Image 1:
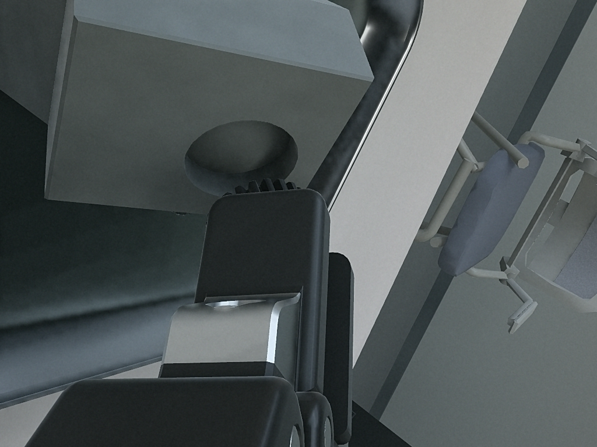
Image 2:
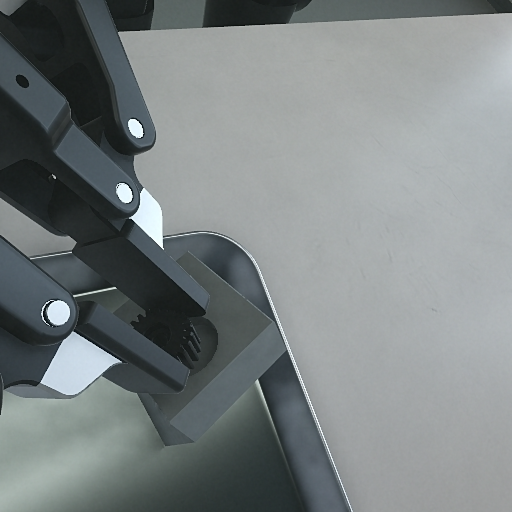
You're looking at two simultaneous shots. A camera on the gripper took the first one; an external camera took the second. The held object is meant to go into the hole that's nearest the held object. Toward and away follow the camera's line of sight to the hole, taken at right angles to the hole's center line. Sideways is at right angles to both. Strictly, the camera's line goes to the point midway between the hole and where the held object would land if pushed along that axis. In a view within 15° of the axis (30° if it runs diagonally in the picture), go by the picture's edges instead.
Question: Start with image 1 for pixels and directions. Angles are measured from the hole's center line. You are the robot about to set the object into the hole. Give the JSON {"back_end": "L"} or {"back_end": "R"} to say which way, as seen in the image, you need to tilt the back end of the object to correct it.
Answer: {"back_end": "L"}
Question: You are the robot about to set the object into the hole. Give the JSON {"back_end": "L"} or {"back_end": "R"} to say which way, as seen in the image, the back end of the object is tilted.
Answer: {"back_end": "R"}
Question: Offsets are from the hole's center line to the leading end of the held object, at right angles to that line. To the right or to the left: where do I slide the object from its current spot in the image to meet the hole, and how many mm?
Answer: To the left, 1.1 mm
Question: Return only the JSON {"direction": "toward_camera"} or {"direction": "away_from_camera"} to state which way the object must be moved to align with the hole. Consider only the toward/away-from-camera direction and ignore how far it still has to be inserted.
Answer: {"direction": "toward_camera"}
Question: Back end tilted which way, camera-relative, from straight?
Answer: Toward the camera.
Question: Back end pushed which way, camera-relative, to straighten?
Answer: Away from the camera.
